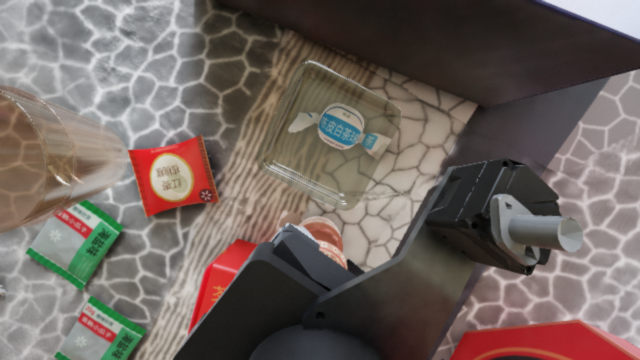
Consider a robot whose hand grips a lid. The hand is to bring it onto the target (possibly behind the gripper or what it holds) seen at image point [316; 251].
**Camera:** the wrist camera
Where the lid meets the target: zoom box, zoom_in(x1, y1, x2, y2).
zoom_in(260, 210, 370, 320)
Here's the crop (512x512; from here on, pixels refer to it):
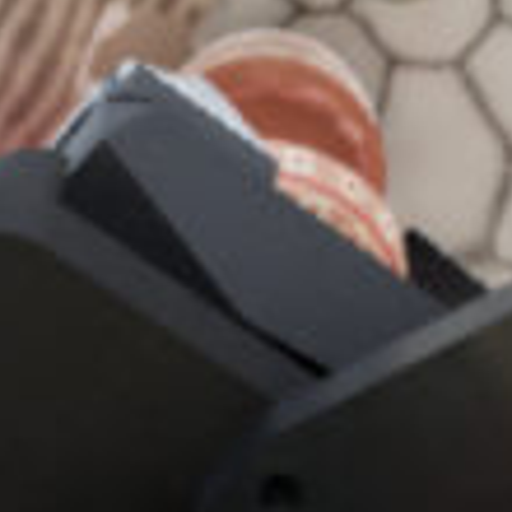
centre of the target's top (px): x=263, y=191
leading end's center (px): x=263, y=258
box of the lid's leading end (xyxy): [125, 138, 406, 368]
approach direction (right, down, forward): [0.01, -0.12, 0.99]
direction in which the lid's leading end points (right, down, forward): [0.11, -0.36, 0.93]
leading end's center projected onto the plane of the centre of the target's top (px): x=266, y=199
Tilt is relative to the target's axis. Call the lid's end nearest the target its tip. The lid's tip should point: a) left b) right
a
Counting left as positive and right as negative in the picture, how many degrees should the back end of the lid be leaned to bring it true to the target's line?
-5.6°
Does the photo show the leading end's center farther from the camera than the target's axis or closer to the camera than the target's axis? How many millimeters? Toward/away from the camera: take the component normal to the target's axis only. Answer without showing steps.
farther, 1.6 mm
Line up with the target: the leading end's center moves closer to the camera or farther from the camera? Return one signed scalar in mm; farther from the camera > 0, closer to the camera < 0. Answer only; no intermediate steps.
-1.6
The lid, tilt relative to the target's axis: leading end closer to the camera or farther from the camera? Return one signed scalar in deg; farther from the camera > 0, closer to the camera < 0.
-14.6
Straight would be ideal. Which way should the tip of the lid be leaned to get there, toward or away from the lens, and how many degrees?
Away from the lens, 14.6°
